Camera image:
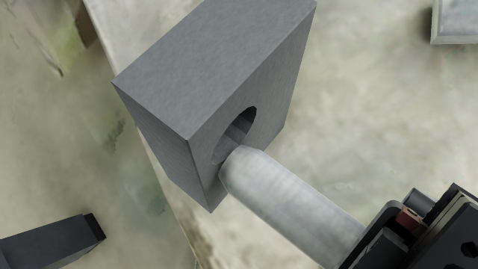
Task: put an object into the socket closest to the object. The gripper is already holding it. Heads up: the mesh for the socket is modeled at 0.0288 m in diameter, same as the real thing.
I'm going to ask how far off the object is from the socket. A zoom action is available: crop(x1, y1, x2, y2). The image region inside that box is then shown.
crop(170, 19, 420, 269)
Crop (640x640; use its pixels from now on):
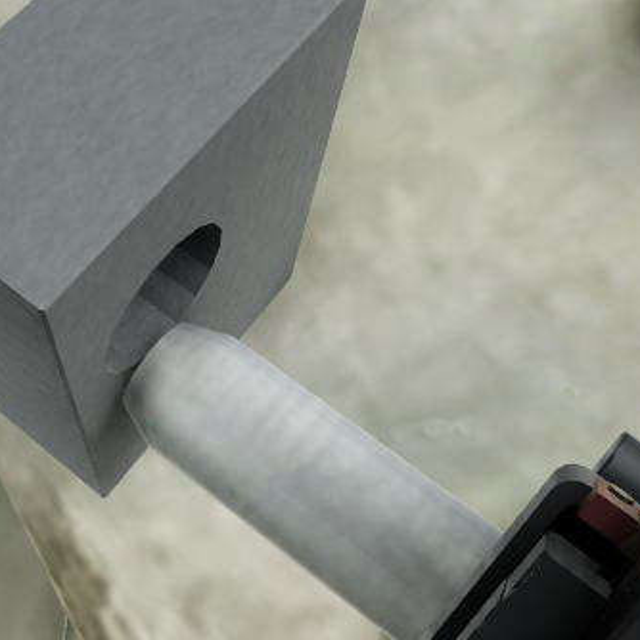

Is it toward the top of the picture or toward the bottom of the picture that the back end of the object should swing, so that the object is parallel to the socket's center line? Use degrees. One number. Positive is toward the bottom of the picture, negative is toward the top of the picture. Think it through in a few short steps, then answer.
Leading end at (155,363)
50 mm back along its center line: (398,547)
If it were straight, that would be at (397,548)
The difference has a component of 1.3 px toward the top of the picture
At about 6.27 px/mm, that's 1.3 / 6.27 = 0.2 mm
Its back end leans asin(0.2 / 50) = 0° that way
=> 0

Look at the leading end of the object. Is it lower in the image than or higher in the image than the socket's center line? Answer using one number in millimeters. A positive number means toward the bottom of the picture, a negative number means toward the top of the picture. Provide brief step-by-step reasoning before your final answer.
Leading end at (155,363), socket at (165,299)
Gap along the axis ≈ 1.2 mm
Pushed straight in, it lands at (150,359)
Its miss has a component of 56.9 px toward the bottom of the picture
Scale that way ≈ 5.99 px/mm
Offset = 56.9 / 5.99 = 9.5 mm
=> 9.5

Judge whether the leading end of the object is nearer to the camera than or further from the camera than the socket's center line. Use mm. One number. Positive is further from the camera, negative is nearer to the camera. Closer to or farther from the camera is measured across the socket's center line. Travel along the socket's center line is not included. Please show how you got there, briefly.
Leading end at (155,363), socket at (165,299)
Gap along the axis ≈ 1.2 mm
Pushed straight in, it lands at (150,359)
Its miss has a component of 24.0 px further from the camera
Scale that way ≈ 1.56 px/mm
Offset = 24.0 / 1.56 = 15.4 mm
=> 15.4

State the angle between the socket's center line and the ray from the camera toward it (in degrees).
74

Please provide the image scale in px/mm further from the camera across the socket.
1.7

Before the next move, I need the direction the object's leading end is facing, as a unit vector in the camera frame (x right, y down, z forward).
[-0.78, -0.57, 0.27]
